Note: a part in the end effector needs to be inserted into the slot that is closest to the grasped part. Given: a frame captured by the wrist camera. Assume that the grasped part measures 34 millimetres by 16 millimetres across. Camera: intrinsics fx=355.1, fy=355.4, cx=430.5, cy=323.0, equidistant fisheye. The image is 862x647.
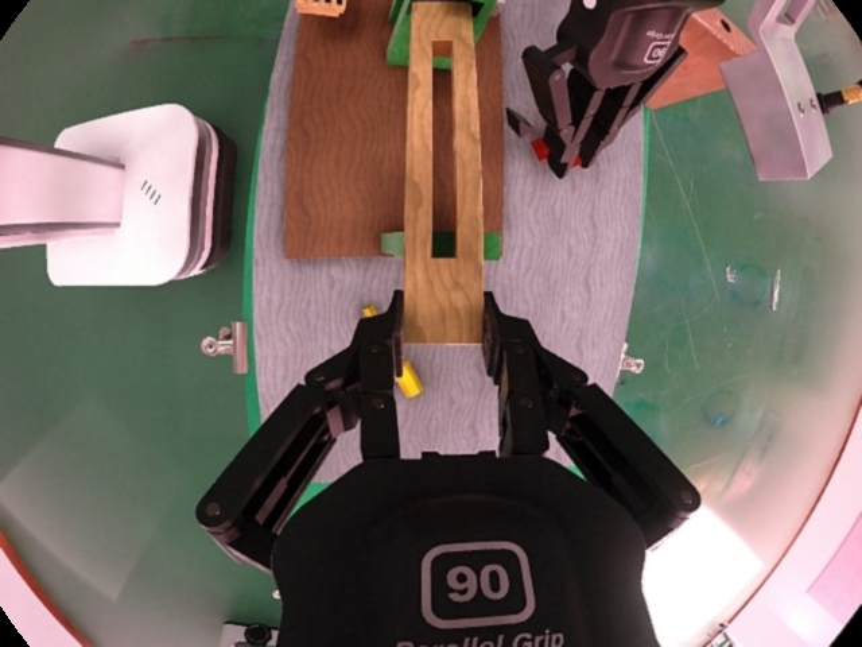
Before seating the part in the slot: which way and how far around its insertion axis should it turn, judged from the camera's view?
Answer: clockwise 12°
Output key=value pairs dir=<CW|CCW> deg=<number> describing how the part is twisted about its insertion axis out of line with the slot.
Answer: dir=CCW deg=12
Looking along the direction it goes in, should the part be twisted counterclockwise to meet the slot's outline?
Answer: No.
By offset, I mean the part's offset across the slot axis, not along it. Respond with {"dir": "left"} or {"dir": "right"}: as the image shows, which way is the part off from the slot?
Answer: {"dir": "left"}
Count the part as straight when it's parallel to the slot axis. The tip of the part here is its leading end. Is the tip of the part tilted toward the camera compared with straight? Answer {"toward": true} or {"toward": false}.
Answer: {"toward": false}
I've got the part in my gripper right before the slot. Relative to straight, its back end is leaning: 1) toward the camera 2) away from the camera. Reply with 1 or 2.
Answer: 1
